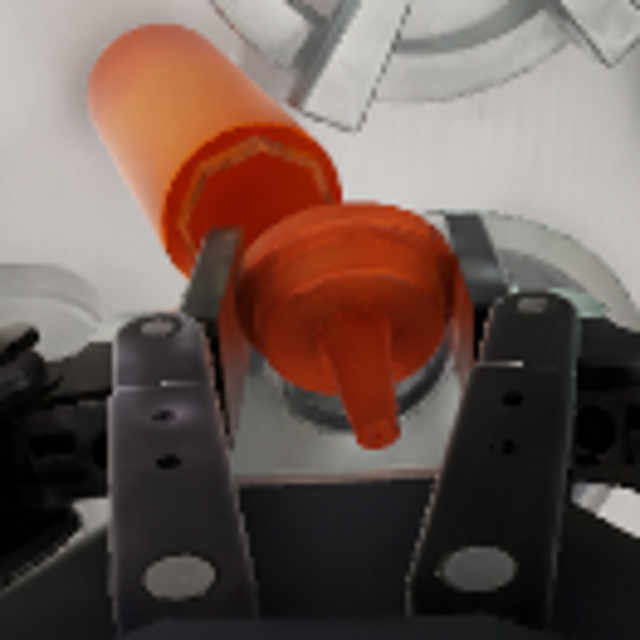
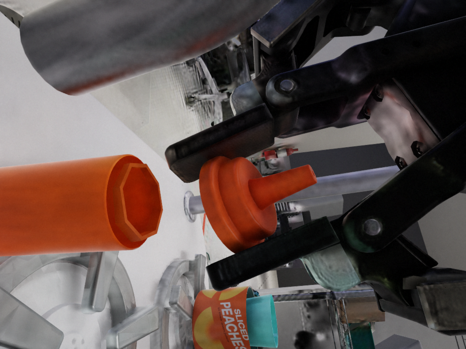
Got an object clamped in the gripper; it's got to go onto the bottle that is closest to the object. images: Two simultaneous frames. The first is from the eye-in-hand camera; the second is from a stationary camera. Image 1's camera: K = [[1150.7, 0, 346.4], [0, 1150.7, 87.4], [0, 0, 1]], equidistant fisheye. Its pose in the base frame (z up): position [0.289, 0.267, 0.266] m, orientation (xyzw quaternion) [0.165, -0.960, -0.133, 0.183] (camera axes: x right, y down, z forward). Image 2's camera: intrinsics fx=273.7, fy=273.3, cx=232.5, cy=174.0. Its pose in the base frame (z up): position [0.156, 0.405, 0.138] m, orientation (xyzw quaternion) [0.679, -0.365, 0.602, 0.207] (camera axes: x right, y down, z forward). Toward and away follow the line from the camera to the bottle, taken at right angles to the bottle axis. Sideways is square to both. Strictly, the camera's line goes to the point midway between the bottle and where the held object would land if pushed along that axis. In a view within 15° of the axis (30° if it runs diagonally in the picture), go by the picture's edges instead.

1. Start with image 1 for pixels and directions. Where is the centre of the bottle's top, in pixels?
(260, 220)
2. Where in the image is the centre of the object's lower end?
(345, 282)
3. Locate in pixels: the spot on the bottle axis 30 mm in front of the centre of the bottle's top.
(306, 300)
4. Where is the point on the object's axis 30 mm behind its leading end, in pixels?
(365, 436)
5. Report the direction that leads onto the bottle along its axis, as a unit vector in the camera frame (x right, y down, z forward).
[-0.31, -0.32, 0.90]
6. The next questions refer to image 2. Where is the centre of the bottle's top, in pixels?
(144, 200)
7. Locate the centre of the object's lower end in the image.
(228, 206)
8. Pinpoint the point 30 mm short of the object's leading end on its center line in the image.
(308, 169)
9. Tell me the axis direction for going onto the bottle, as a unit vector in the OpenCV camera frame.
[-0.97, 0.16, 0.19]
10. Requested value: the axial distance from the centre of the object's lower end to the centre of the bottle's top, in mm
30.9 mm
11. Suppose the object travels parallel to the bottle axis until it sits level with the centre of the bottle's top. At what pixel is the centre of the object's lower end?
(148, 218)
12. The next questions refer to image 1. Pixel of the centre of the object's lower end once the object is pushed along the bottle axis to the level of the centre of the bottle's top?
(292, 202)
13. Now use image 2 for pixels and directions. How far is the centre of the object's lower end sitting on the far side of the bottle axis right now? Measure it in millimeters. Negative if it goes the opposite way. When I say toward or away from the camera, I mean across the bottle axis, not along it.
1.0
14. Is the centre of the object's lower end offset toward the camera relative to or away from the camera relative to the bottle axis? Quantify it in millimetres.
Away, 1.0 mm
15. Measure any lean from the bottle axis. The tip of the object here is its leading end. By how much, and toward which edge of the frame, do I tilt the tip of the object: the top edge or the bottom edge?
16° toward the top edge
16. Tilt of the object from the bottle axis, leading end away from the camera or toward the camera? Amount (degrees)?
Away, 14 deg
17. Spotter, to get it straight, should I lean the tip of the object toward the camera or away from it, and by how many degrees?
Toward the camera, 14°
